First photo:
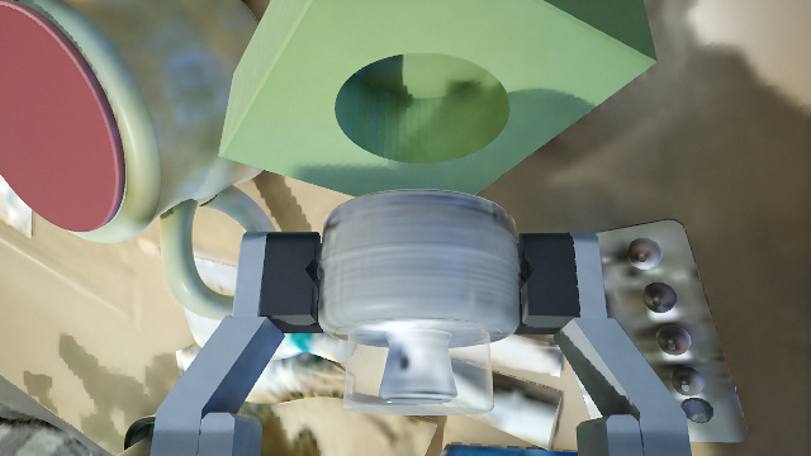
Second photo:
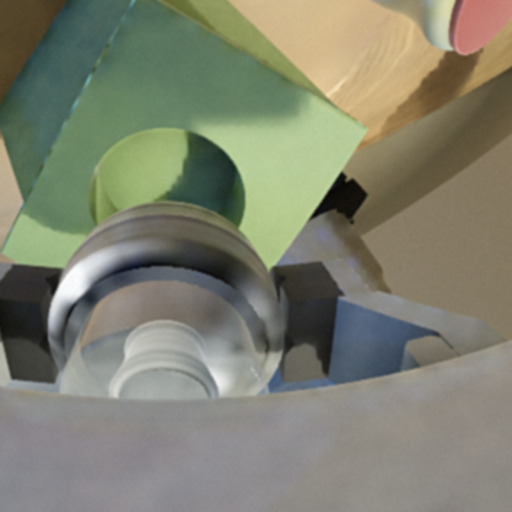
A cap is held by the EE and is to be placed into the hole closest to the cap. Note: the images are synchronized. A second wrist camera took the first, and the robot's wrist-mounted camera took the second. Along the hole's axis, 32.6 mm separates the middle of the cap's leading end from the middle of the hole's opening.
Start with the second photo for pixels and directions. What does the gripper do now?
Tilt the cap's tail end 7.3 degrees to the far side, pivoting on its leading end. Move the cap 0.9 mm left and 4.6 mm to the near side. Then slide it straight in.
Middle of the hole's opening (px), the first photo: (422,114)
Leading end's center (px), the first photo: (419,225)
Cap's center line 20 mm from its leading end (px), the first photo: (418,320)
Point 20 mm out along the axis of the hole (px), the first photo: (421,185)
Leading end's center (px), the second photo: (167,289)
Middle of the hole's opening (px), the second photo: (166,203)
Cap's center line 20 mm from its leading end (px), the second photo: (165,344)
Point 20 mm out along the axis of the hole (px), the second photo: (165,240)
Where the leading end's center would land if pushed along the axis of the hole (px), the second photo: (169,219)
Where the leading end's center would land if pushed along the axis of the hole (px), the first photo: (419,102)
